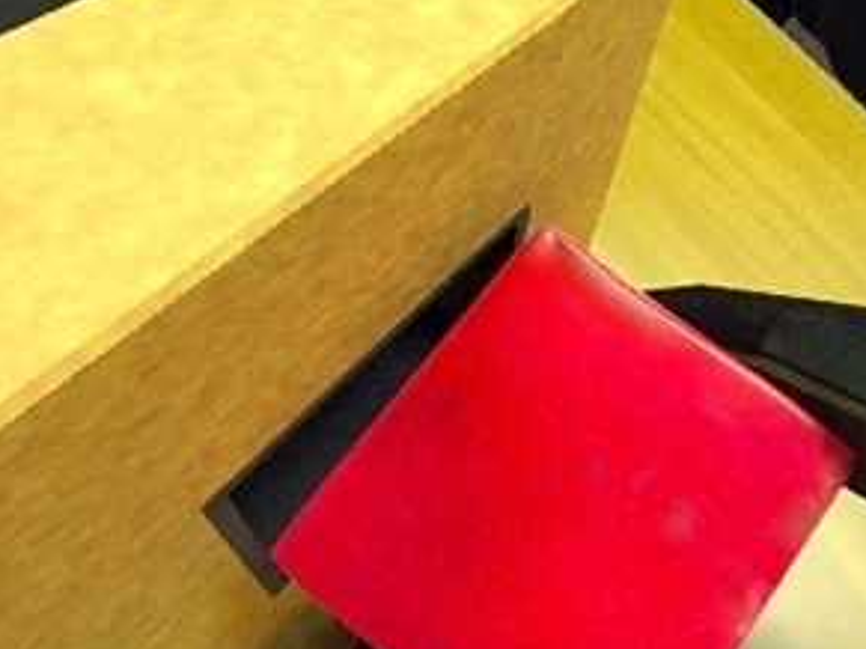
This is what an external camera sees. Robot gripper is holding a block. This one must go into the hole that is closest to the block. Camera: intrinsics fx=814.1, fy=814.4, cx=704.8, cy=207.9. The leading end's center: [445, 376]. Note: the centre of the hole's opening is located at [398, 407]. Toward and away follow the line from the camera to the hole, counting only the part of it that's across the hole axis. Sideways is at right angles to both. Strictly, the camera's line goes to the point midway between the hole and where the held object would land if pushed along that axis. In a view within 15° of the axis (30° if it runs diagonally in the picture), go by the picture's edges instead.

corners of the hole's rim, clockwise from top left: [226, 494], [521, 217], [494, 358], [284, 582]
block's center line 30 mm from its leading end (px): [650, 534]
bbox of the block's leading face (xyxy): [256, 211, 556, 559]
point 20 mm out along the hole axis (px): [526, 507]
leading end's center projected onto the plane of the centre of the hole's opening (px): [418, 356]
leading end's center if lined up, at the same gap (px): [423, 426]
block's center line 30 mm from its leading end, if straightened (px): [653, 537]
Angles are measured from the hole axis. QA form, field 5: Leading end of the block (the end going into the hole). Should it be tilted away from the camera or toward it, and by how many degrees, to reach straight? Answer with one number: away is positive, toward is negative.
7°
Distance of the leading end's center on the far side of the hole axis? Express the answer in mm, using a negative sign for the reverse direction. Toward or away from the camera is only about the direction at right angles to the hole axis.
-8.1
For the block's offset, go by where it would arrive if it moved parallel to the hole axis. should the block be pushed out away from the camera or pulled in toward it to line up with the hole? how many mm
pushed out away from the camera, 8.1 mm
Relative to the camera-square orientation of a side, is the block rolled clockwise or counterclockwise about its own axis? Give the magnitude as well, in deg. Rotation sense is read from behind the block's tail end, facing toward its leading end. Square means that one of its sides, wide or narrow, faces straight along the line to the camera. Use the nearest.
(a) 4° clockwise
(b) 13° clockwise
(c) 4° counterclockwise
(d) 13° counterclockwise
c
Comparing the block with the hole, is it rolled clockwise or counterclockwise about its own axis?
counterclockwise
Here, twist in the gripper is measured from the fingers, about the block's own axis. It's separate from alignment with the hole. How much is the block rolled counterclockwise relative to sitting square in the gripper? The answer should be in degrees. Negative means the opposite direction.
7
